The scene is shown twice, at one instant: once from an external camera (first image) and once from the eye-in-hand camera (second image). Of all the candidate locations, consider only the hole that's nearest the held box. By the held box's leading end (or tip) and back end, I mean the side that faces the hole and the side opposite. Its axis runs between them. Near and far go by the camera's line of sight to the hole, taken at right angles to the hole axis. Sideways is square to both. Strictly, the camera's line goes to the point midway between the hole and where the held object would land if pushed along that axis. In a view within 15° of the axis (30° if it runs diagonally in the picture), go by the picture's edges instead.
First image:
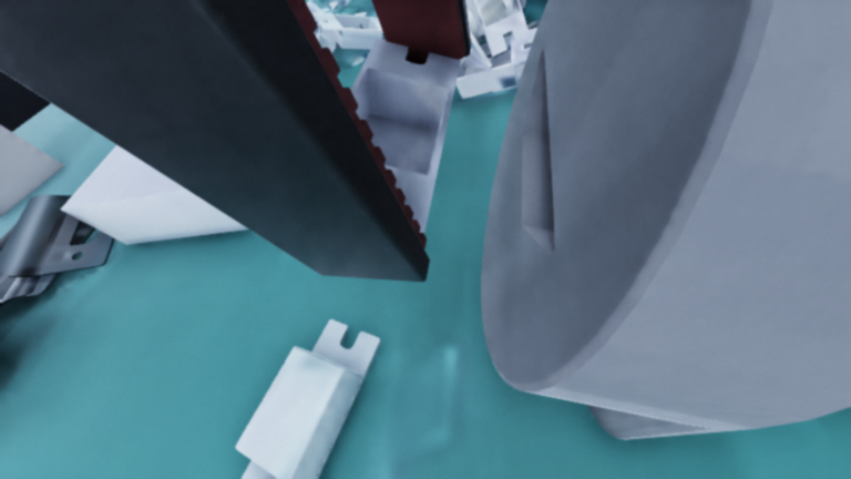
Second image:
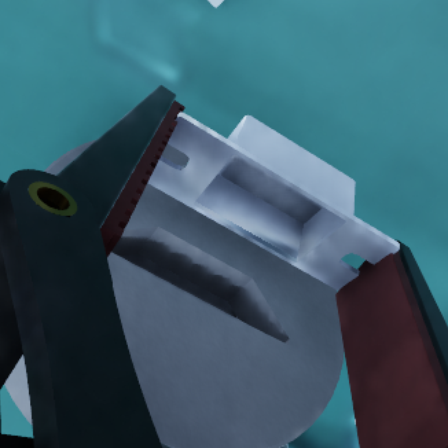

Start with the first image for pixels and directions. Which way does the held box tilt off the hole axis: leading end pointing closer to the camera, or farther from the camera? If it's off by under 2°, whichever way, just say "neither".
neither
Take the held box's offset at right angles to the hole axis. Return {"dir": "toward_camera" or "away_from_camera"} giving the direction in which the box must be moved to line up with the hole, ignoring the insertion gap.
{"dir": "toward_camera"}
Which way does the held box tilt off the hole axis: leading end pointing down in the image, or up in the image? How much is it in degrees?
down, 1°
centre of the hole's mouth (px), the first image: (534, 149)
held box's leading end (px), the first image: (442, 150)
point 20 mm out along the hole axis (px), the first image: (447, 133)
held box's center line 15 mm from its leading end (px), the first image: (384, 138)
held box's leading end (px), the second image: (248, 219)
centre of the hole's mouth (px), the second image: (199, 273)
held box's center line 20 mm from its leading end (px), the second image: (289, 174)
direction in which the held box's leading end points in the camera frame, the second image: [-0.49, 0.54, 0.68]
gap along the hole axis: 20.6 mm
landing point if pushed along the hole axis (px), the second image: (211, 259)
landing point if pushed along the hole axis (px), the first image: (523, 165)
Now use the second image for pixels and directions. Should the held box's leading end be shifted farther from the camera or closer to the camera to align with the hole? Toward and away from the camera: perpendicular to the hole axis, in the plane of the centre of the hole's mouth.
closer
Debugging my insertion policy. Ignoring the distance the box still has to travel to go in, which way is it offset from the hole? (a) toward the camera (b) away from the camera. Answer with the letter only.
b
